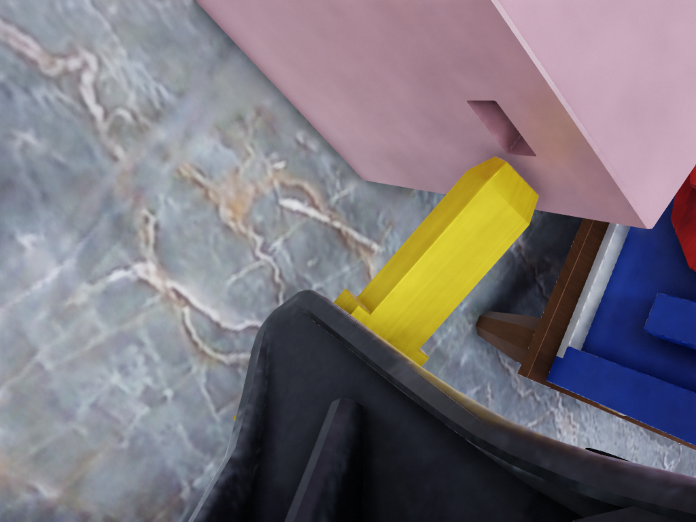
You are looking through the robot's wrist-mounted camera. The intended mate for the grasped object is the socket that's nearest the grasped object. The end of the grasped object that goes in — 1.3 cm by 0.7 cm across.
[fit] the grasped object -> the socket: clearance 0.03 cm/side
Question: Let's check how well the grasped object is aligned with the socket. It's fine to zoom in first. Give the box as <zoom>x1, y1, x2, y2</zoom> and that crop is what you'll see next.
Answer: <zoom>306, 50, 696, 440</zoom>
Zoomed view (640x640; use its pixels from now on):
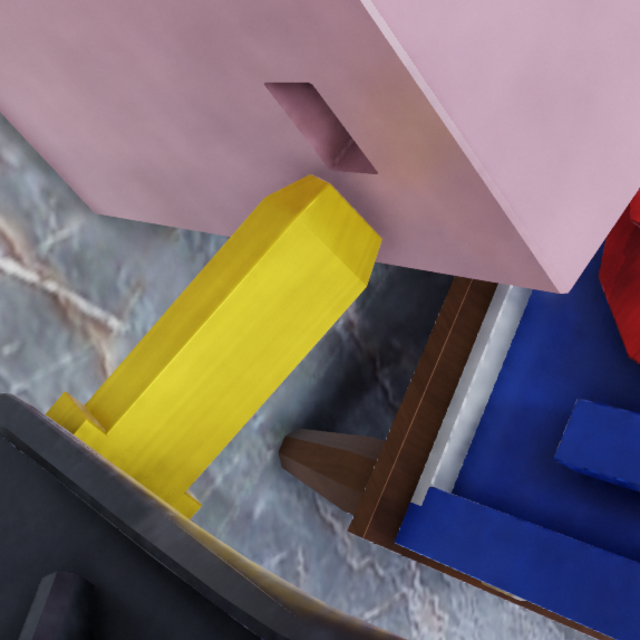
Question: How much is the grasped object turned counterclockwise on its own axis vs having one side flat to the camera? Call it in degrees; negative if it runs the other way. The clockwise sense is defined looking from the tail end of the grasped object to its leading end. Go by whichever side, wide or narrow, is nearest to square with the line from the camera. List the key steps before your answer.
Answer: Across its leading end, its midline runs from [317, 174] to [376, 236]
Square to the camera, that would run from [308, 172] to [387, 239]
So it's rolled about 36° clockwise
=> -36
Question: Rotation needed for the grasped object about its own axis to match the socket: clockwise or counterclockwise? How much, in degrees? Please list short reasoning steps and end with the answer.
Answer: Across its leading end, its midline runs from [317, 174] to [376, 236]
Matched to the socket, that would run from [317, 174] to [376, 236]
So it's rolled about 0°
=> 0°
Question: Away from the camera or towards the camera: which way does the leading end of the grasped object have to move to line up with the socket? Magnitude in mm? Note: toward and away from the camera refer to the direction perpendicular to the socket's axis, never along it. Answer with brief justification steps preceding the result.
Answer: Leading end at [347, 206], socket at [321, 128]
Gap along the axis ≈ 4.1 mm
Pushed straight in, it lands at [368, 177]
Its miss has a component of 11.7 px away from the camera
Scale that way ≈ 4.21 px/mm
Offset = 11.7 / 4.21 = 2.8 mm
=> towards, 2.8 mm
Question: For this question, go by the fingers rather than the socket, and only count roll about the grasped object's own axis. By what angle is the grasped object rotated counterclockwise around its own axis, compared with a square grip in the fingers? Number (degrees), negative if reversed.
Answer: +1
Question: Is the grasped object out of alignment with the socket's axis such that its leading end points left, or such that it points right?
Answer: right
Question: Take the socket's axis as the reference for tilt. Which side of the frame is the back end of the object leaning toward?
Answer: Left
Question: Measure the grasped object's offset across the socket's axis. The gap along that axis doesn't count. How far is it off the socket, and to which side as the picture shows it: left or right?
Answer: 7.1 mm to the right
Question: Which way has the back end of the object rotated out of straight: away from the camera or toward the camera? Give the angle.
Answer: Away from the camera, 15°
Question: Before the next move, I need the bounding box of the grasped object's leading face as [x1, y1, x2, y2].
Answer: [305, 168, 388, 243]
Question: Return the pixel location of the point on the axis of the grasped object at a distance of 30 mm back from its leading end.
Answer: [160, 419]
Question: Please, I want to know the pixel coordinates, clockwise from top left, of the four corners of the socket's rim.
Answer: [262, 82], [311, 82], [379, 174], [330, 170]
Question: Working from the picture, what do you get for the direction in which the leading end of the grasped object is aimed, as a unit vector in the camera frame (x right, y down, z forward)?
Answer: [0.65, -0.75, -0.08]
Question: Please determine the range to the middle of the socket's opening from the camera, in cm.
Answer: 13.3 cm
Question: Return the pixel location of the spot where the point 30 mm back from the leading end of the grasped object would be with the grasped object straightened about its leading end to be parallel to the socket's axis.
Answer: [182, 431]
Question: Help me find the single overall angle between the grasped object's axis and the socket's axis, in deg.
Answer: 16°
